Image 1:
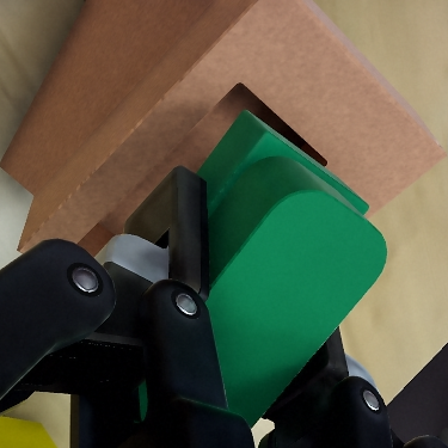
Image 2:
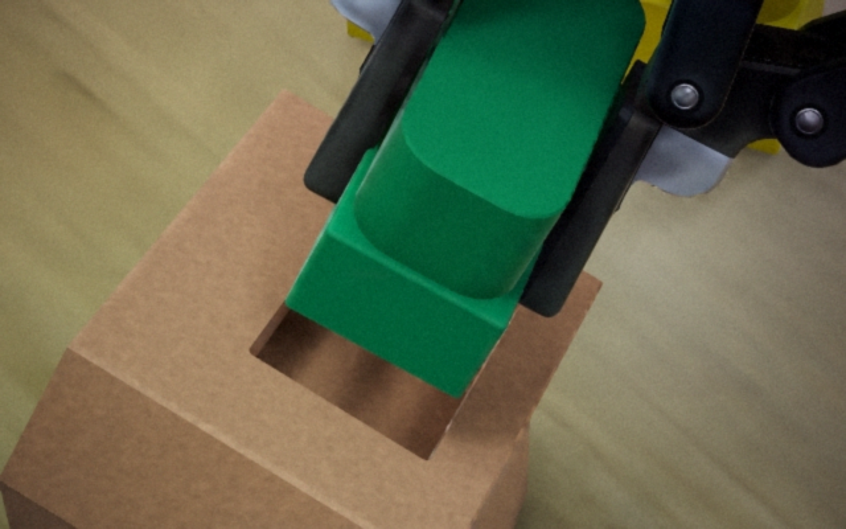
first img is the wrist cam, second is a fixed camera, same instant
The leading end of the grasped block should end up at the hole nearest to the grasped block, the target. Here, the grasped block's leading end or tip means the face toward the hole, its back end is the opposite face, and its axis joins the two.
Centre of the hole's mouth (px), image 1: [198, 205]
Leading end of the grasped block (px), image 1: [215, 247]
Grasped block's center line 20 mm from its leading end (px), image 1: [233, 286]
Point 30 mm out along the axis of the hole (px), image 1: [203, 275]
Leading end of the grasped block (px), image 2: [432, 224]
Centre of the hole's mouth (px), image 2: [399, 313]
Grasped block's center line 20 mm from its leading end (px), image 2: [480, 146]
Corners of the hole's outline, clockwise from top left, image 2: [372, 179], [535, 278], [428, 462], [246, 351]
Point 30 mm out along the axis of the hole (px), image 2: [479, 177]
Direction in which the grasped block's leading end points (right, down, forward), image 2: [-0.37, 0.60, 0.71]
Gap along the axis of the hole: 19.4 mm
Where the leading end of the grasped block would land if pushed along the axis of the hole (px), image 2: [381, 311]
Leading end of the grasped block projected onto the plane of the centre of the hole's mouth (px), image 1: [211, 205]

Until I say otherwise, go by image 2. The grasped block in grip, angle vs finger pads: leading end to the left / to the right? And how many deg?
0 deg

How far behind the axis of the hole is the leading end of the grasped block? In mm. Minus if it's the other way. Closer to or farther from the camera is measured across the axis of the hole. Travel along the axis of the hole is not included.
-2.3

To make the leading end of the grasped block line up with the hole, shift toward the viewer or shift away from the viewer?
Away

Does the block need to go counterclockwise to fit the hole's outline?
No

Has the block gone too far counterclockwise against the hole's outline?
Yes

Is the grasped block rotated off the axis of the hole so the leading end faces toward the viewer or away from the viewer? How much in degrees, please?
Away, 13 deg

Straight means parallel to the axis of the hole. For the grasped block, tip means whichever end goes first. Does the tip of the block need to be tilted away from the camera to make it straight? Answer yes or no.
no

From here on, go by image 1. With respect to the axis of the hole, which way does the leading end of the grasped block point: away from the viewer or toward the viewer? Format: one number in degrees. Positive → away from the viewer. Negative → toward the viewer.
10

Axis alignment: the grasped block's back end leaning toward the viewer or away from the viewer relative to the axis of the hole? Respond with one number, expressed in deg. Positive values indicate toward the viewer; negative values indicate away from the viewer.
10
